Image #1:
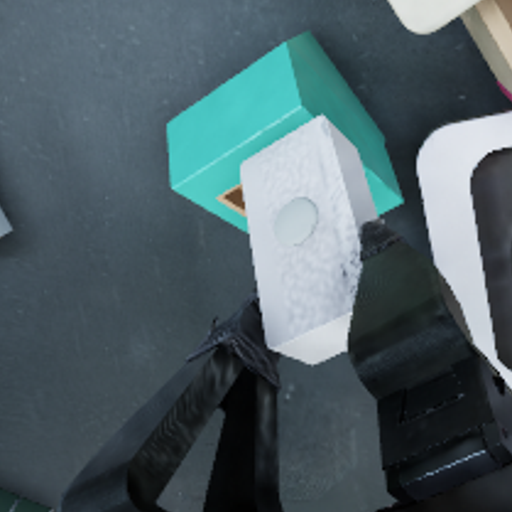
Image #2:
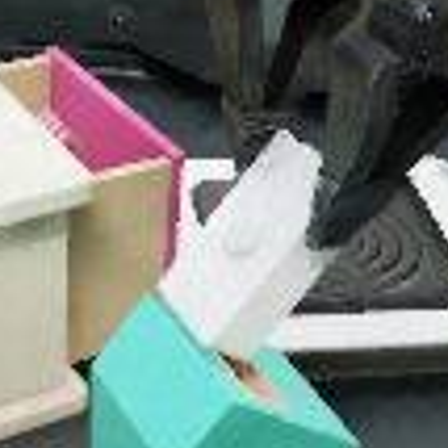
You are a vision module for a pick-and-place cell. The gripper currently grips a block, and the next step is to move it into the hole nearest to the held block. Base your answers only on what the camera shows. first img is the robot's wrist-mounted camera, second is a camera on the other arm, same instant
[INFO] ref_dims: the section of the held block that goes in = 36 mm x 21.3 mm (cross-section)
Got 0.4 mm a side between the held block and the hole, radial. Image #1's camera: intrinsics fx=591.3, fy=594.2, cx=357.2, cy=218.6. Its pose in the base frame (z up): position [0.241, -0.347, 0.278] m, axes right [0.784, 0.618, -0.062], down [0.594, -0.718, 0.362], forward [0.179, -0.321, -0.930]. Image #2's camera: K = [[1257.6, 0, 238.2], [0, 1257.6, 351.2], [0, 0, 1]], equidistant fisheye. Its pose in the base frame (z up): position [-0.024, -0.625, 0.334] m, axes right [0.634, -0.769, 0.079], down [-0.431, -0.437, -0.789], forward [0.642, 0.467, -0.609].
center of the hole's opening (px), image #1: (279, 186)
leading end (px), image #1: (298, 153)
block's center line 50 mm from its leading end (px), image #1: (325, 276)
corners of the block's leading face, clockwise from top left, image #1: (239, 163), (323, 112), (355, 144), (275, 189)
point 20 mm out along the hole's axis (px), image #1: (287, 229)
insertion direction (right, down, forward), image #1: [-0.23, -0.80, 0.56]
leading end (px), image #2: (199, 325)
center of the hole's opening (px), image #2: (241, 366)
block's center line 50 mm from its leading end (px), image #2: (291, 213)
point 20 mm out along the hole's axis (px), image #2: (277, 322)
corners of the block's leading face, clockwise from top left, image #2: (156, 286), (195, 304), (244, 365), (204, 349)
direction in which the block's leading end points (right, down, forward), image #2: [-0.62, 0.75, 0.25]
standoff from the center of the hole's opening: 1.5 mm
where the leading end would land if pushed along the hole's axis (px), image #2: (197, 328)
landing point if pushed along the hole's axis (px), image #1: (297, 150)

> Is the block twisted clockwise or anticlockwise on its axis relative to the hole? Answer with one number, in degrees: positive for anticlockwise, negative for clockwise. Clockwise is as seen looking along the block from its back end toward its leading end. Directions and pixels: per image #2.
-1

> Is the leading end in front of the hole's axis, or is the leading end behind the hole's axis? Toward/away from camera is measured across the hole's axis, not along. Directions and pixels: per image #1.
in front

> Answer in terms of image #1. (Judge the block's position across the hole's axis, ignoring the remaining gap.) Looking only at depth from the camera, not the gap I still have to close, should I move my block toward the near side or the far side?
Toward the far side.
